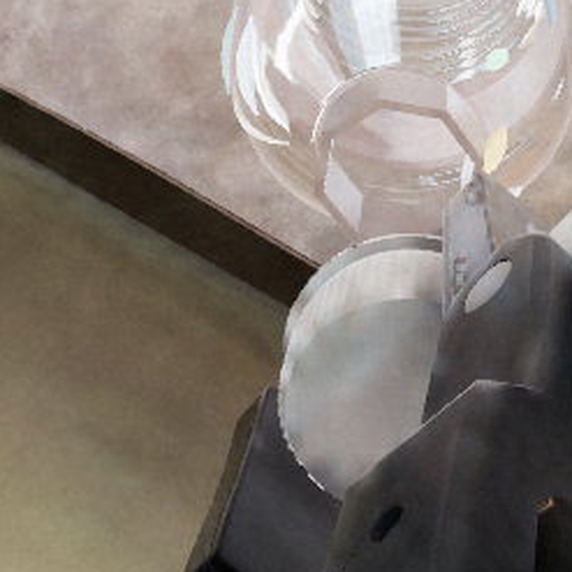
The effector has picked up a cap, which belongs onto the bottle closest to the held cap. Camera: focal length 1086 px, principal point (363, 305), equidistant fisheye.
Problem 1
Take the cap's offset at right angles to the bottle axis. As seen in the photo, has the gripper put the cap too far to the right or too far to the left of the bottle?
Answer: It has put it too far to the right.
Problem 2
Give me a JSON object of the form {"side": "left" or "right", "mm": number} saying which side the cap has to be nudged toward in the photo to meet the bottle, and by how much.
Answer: {"side": "left", "mm": 2.7}
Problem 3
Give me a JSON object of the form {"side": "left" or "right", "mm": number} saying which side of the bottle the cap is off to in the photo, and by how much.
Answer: {"side": "right", "mm": 2.7}
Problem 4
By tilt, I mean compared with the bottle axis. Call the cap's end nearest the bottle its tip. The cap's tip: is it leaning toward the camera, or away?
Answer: away
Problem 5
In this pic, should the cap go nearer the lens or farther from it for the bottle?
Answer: Nearer
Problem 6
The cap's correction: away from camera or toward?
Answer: Toward the camera.
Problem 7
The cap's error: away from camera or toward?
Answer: Away from the camera.
